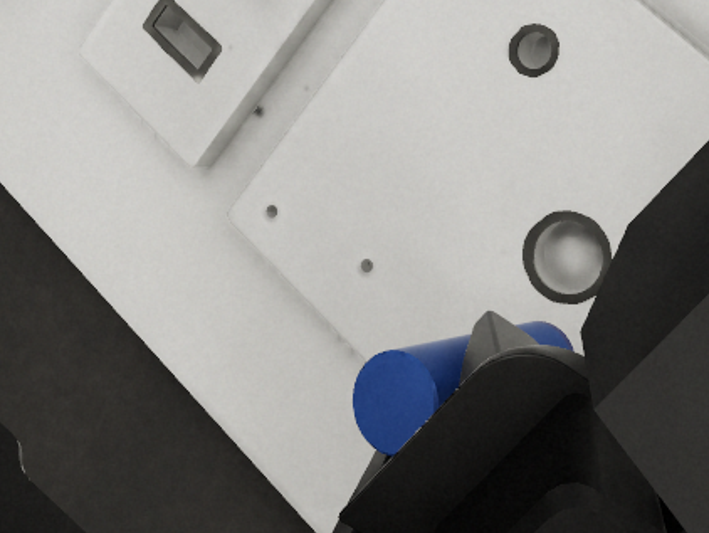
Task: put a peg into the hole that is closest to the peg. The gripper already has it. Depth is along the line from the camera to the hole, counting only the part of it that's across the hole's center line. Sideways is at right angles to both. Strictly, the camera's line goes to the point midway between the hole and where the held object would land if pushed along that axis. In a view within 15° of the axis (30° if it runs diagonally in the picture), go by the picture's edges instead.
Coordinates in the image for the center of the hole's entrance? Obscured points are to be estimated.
(567,257)
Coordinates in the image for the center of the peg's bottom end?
(540,362)
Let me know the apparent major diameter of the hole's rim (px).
74 px
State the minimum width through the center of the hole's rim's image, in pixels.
68 px
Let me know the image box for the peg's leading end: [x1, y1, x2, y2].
[504, 320, 577, 403]
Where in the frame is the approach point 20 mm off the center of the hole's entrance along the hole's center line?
(538,267)
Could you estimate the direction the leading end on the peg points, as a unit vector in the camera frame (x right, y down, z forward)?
[0.43, 0.08, 0.90]
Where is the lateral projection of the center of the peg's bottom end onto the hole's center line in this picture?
(510,277)
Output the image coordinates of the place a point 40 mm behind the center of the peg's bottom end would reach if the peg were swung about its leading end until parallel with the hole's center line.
(455,413)
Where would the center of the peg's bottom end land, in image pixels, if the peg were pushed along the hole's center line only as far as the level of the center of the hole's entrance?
(593,329)
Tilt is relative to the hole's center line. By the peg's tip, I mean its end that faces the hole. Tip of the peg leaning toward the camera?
Yes
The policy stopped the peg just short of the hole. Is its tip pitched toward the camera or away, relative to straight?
Its tip is pitched toward the camera.
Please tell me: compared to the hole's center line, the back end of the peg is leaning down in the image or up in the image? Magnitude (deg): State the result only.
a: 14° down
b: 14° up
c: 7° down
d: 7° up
d
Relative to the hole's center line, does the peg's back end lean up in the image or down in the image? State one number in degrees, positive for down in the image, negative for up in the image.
-7
